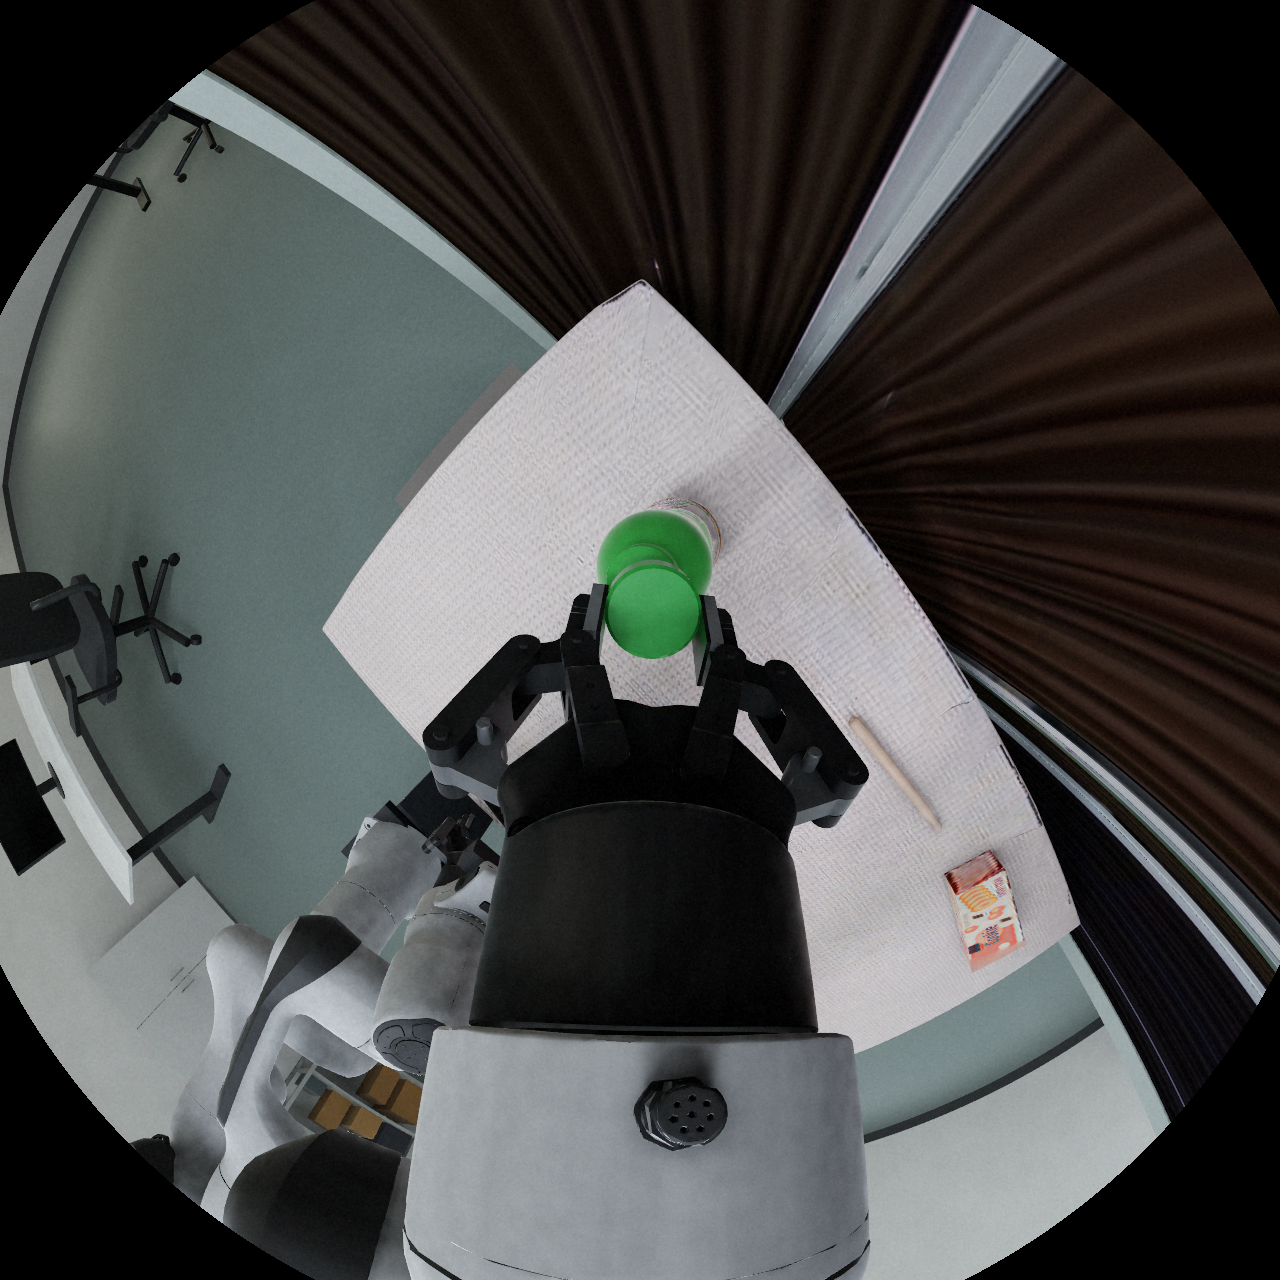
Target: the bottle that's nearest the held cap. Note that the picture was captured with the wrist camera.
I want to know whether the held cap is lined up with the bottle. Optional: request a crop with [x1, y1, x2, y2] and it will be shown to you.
[550, 490, 730, 670]
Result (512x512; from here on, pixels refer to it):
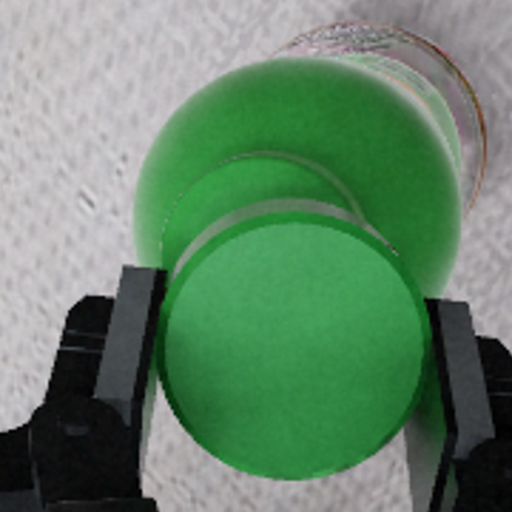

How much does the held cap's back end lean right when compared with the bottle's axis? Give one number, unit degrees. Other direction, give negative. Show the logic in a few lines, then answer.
Leading end at [289, 325]
10 mm back along its center line: [292, 339]
If it were straight, that would be at [281, 339]
The difference has a component of 10.5 px right
At about 6.7 px/mm, that's 10.5 / 6.7 = 1.6 mm
Its back end leans asin(1.6 / 10) = 9° that way, so its leading end points left
Answer: +9

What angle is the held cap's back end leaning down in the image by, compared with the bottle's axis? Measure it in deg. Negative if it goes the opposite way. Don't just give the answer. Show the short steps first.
Leading end at [289, 325]
10 mm back along its center line: [292, 339]
If it were straight, that would be at [281, 339]
The difference has a component of 0.3 px down in the image
At about 6.59 px/mm, that's 0.3 / 6.59 = 0.0 mm
Its back end leans asin(0.0 / 10) = 0° that way
Answer: 0

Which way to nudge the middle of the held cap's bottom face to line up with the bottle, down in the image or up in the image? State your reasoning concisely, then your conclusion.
Leading end at [289, 325], bottle at [259, 261]
Gap along the axis ≈ 10.0 mm
Pushed straight on, it lands at [297, 313]
Its miss has a component of 50.6 px down in the image
Scale that way ≈ 6.08 px/mm
Offset = 50.6 / 6.08 = 8.3 mm
Answer: Up

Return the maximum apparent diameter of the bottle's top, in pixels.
206 px

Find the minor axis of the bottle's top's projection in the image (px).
197 px

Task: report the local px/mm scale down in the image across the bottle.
6.1

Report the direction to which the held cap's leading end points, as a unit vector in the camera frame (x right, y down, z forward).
[-0.02, -0.28, 0.96]

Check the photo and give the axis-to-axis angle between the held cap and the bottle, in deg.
9°
